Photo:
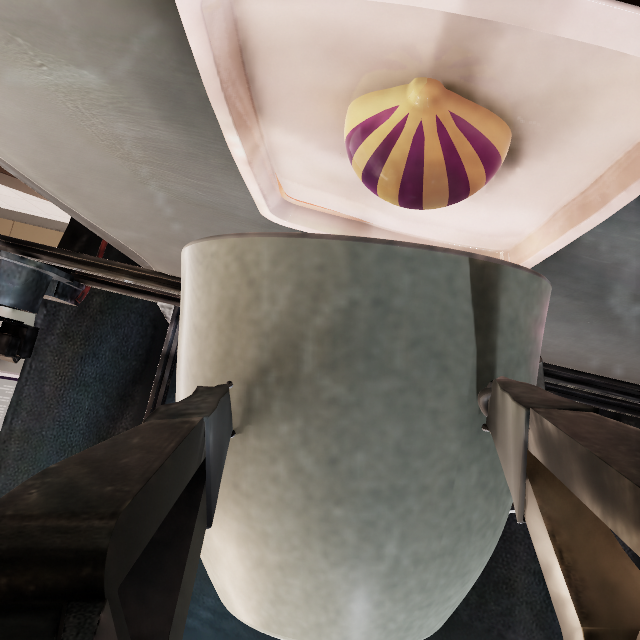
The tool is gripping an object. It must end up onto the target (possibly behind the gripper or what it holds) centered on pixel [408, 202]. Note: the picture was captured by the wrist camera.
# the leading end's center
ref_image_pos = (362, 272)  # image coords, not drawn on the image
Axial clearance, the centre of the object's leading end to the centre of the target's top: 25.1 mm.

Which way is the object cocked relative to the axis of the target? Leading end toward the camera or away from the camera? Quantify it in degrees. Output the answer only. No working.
Toward, 4 degrees

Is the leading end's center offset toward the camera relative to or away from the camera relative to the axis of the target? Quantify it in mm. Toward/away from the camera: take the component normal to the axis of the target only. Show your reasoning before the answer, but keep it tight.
Leading end at (362, 272), target at (408, 202)
Gap along the axis ≈ 25.1 mm
Pushed straight on, it lands at (378, 205)
Its miss has a component of 9.0 px away from the camera
Scale that way ≈ 0.99 px/mm
Offset = 9.0 / 0.99 = 9.1 mm
Answer: Away, 9.1 mm

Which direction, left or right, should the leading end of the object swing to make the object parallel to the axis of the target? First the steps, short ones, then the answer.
Leading end at (362, 272)
50 mm back along its center line: (348, 415)
If it were straight, that would be at (328, 412)
The difference has a component of 20.0 px right
At about 2.93 px/mm, that's 20.0 / 2.93 = 6.8 mm
Its rear end leans asin(6.8 / 50) = 8° that way, so its leading end points left
Answer: Right

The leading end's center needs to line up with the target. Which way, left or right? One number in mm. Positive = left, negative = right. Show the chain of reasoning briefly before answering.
Leading end at (362, 272), target at (408, 202)
Gap along the axis ≈ 25.1 mm
Pushed straight on, it lands at (378, 205)
Its miss has a component of 28.6 px left
Scale that way ≈ 2.88 px/mm
Offset = 28.6 / 2.88 = 9.9 mm
Answer: -9.9
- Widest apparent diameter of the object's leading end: 369 px
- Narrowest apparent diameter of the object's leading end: 60 px
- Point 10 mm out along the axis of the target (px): (401, 230)
